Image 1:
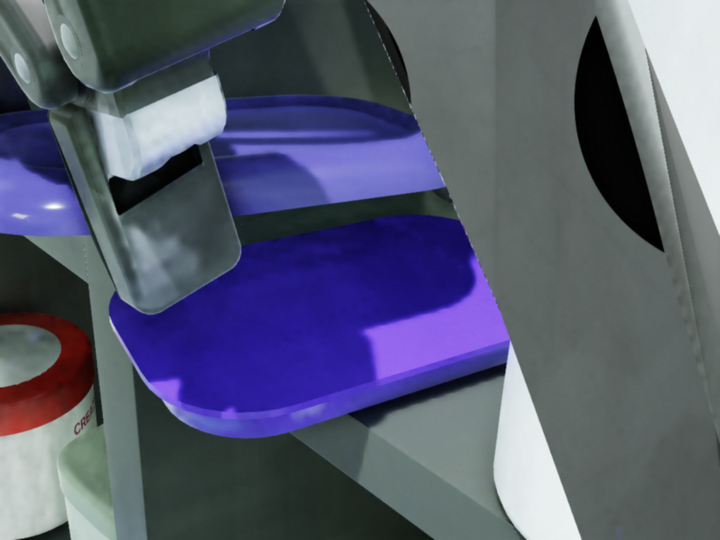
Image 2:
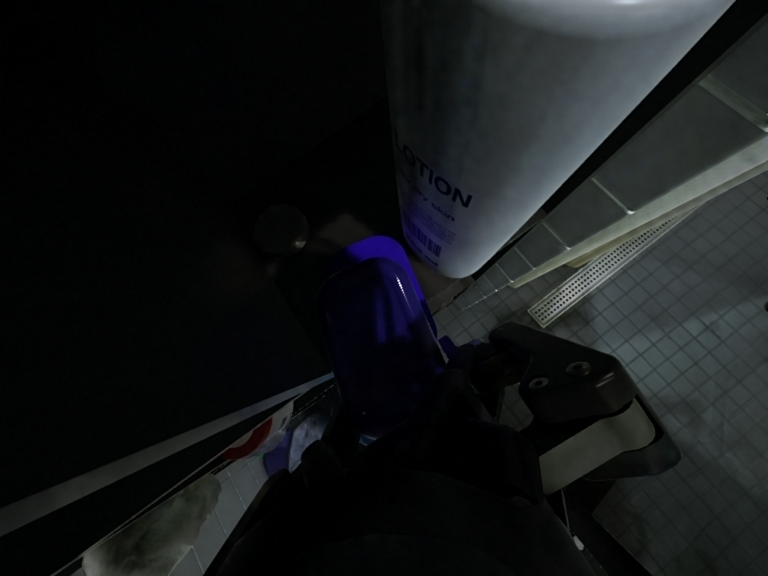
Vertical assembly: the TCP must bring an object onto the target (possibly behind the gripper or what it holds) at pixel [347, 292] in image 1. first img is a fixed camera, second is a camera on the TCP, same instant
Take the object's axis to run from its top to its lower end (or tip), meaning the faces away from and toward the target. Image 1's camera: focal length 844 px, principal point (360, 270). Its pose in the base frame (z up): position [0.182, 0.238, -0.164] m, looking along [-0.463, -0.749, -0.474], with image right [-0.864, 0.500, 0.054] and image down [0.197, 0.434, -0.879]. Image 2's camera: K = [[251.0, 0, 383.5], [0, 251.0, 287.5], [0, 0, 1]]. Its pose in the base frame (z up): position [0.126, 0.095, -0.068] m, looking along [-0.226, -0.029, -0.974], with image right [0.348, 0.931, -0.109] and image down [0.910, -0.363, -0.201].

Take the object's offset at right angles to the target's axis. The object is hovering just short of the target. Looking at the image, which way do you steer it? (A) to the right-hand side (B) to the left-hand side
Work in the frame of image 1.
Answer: A
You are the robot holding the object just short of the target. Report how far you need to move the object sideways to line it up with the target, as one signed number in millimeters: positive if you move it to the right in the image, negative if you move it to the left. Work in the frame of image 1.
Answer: +31.3 mm
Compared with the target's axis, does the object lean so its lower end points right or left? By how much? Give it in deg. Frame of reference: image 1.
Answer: 0°
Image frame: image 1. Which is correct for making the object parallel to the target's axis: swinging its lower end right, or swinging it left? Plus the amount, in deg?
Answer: 0°
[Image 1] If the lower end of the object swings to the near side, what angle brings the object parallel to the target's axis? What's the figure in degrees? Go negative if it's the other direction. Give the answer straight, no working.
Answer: -6
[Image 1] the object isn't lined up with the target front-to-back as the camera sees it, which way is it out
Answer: forward, toward the camera
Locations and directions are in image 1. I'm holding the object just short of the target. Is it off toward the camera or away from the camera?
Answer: It's off toward the camera.
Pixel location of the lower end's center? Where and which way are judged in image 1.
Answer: (214, 164)
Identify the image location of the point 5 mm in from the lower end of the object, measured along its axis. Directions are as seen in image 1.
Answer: (213, 141)
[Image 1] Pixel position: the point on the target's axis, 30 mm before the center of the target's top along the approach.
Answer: (353, 180)
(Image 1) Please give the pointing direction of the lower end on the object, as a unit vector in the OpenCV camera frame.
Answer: [-0.05, 0.93, 0.37]
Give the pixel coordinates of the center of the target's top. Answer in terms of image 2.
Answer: (379, 301)
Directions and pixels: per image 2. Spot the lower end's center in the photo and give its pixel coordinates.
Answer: (378, 341)
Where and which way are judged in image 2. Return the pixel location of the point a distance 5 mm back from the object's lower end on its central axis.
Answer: (376, 341)
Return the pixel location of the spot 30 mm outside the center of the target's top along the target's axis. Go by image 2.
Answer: (374, 295)
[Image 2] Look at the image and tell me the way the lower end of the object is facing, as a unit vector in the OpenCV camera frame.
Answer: [0.22, 0.21, 0.95]
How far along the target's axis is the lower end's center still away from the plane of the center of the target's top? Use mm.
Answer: 35.9 mm
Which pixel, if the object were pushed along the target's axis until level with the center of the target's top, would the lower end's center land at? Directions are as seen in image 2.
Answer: (384, 341)
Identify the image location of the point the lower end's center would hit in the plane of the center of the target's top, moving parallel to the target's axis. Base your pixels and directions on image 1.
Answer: (218, 305)
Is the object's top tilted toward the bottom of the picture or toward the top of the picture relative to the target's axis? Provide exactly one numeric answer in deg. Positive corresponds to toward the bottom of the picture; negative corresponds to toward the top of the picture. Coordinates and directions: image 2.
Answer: -1
